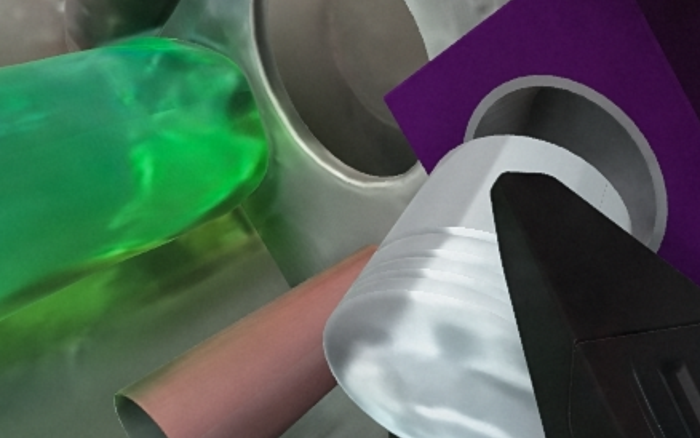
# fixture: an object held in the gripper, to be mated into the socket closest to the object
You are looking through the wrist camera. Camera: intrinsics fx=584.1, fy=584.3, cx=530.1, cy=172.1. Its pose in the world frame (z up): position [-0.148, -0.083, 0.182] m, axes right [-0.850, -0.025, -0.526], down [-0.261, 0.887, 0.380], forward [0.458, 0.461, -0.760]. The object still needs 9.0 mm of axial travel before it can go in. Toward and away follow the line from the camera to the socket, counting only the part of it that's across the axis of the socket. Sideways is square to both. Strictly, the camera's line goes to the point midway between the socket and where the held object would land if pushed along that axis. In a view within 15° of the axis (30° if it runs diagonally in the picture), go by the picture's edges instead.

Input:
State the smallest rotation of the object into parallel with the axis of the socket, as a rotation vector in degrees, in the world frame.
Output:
[9, 16, 0]
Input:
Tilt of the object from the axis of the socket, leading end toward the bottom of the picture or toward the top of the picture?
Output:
up
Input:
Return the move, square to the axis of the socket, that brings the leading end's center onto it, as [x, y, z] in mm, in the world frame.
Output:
[-1.5, -4.6, 0.0]
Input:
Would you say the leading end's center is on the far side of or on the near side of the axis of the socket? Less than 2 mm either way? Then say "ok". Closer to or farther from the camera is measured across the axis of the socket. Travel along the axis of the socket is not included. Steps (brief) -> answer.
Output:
Leading end at [526, 223], socket at [555, 189]
Gap along the axis ≈ 9.0 mm
Pushed straight in, it lands at [548, 205]
Its miss has a component of 15.6 px to the far side
Scale that way ≈ 3.47 px/mm
Offset = 15.6 / 3.47 = 4.5 mm
So: far side
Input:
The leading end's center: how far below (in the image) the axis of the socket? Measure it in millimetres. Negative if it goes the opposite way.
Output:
1.8
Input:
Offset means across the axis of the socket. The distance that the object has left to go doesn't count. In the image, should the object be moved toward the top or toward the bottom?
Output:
Top
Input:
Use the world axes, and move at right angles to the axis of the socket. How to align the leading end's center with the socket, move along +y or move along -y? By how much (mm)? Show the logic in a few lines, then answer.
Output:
Move toward the bottom of the picture ≈ -1.8 mm, along [-0.77, 0.64, 0.00]
Move to the far side ≈ -4.5 mm, along [0.64, 0.77, 0.00]
y: -1.8 × 0.64 + -4.5 × 0.77 = -4.6 mm
So: -y, 4.6 mm
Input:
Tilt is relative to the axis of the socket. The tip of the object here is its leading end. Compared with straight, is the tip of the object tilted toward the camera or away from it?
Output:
The tip is tilted 3° away from the camera.
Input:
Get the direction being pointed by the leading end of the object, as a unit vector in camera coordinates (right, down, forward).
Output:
[0.27, -0.57, 0.77]
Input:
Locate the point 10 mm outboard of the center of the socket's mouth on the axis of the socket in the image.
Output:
[530, 208]
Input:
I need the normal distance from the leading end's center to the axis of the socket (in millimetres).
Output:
4.8 mm
